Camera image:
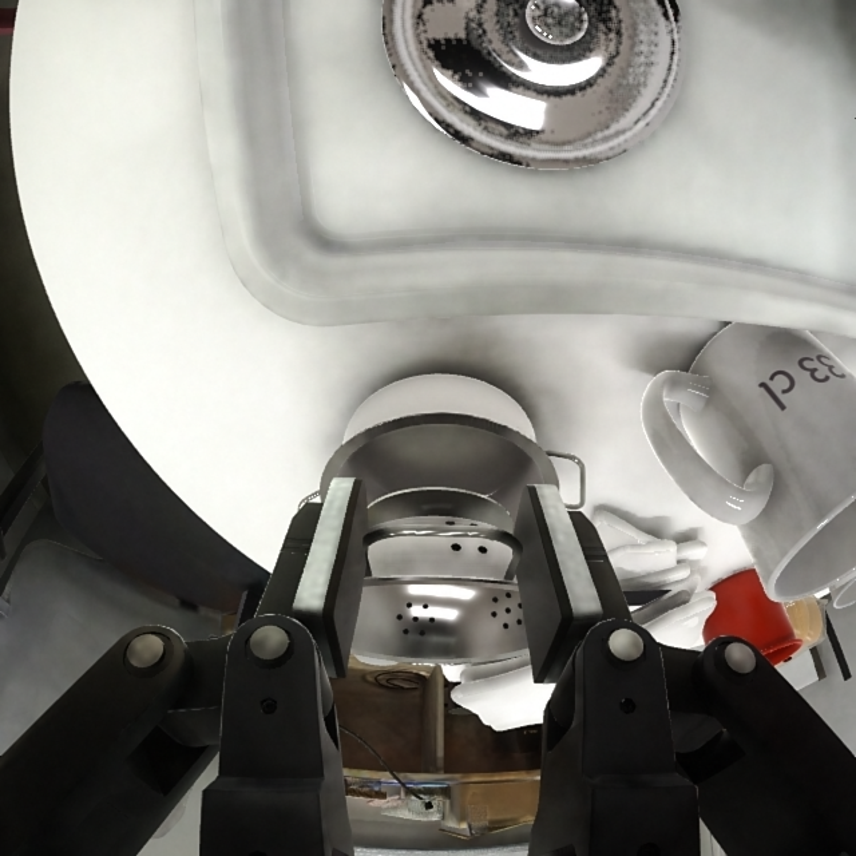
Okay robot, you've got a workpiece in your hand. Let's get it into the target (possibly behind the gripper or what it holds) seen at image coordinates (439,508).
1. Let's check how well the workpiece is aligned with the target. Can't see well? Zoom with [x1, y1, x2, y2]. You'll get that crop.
[230, 260, 650, 680]
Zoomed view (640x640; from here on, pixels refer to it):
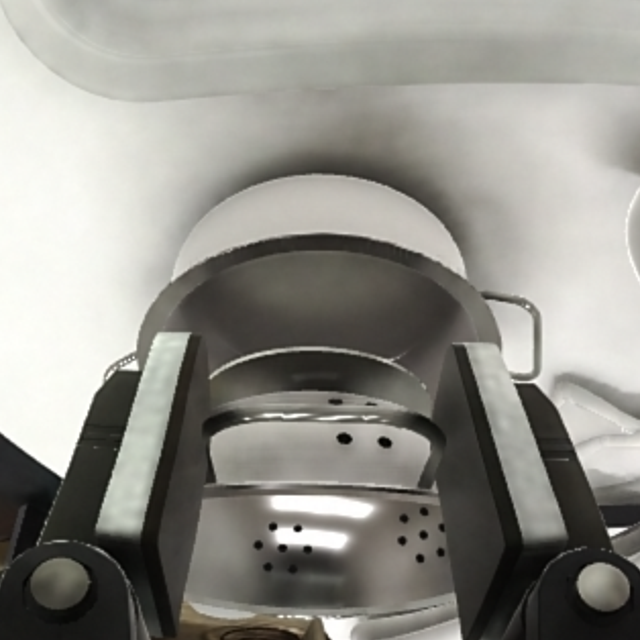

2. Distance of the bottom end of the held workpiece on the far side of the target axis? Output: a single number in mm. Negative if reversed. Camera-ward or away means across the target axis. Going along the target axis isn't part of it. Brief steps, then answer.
Leading end at x=314, y=411, target at x=319, y=379
Gap along the axis ≈ 18.7 mm
Pushed straight in, it lands at x=314, y=354
Its miss has a component of 25.3 px toward the camera
Scale that way ≈ 2.41 px/mm
Offset = 25.3 / 2.41 = 10.5 mm
Final answer: -10.5

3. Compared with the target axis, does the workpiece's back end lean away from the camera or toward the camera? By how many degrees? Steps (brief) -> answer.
Leading end at x=314, y=411
30 mm back along its center line: x=312, y=528
If it were straight, that would be at x=312, y=521
The difference has a component of 8.3 px away from the camera
At about 2.01 px/mm, that's 8.3 / 2.01 = 4.1 mm
Its back end leans asin(4.1 / 30) = 8° that way, so its leading end points toward the camera
Final answer: 8° away

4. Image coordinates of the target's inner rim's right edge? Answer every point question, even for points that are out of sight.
x=482, y=377

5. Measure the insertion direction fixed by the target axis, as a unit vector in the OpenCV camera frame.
[0.02, -0.65, 0.76]

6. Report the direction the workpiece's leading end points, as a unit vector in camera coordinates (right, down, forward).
[0.02, -0.74, 0.67]

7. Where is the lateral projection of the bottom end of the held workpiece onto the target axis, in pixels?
x=318, y=435
